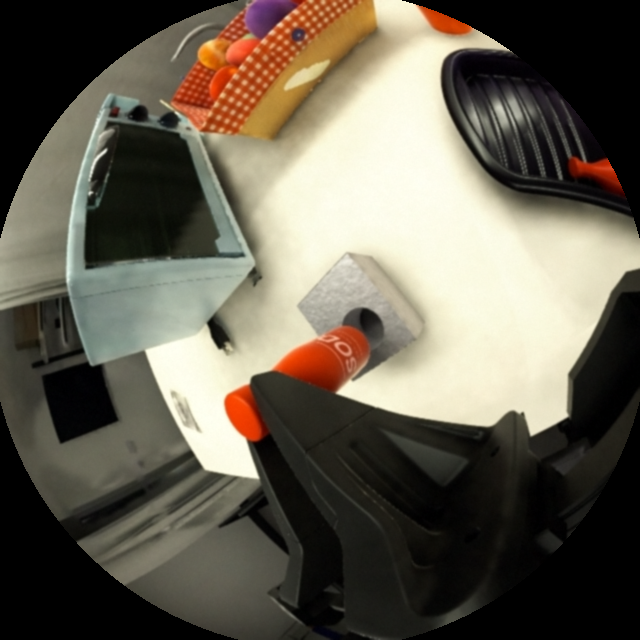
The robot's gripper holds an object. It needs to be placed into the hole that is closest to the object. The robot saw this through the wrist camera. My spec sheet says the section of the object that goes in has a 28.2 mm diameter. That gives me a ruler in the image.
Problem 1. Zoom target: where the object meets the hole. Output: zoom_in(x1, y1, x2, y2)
zoom_in(190, 200, 440, 450)
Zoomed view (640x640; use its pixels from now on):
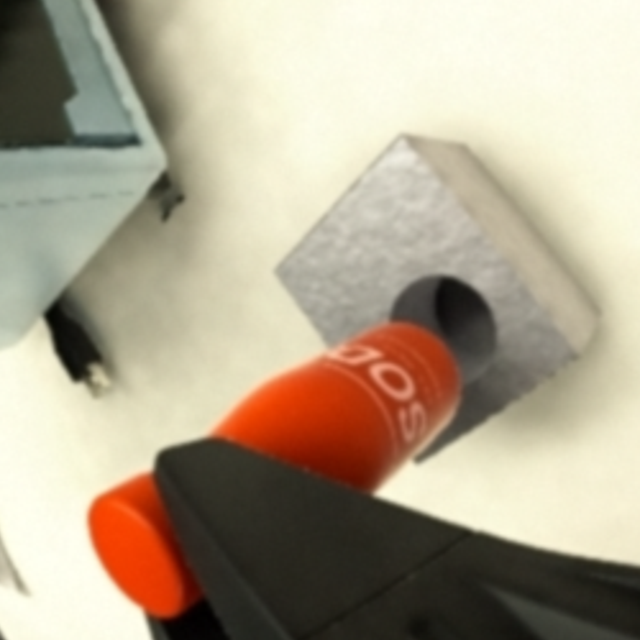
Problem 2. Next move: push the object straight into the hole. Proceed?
No. Shift the object 6 mm toward the top of the picture. Then slide it straight in.
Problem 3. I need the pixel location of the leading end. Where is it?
x=407, y=379
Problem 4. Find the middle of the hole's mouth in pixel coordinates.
x=441, y=332
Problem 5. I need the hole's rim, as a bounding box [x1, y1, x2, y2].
[388, 274, 496, 387]
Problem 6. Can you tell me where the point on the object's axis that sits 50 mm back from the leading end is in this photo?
x=275, y=473
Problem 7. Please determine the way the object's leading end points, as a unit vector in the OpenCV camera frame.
[0.53, -0.20, 0.82]
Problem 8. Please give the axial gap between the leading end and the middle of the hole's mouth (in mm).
20 mm
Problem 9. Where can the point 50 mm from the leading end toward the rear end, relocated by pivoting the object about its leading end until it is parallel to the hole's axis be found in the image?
x=276, y=471
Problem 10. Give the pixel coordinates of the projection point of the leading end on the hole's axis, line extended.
x=408, y=353
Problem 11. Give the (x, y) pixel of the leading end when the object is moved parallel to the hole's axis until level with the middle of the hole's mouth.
x=439, y=356
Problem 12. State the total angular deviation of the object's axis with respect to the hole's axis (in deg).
1°
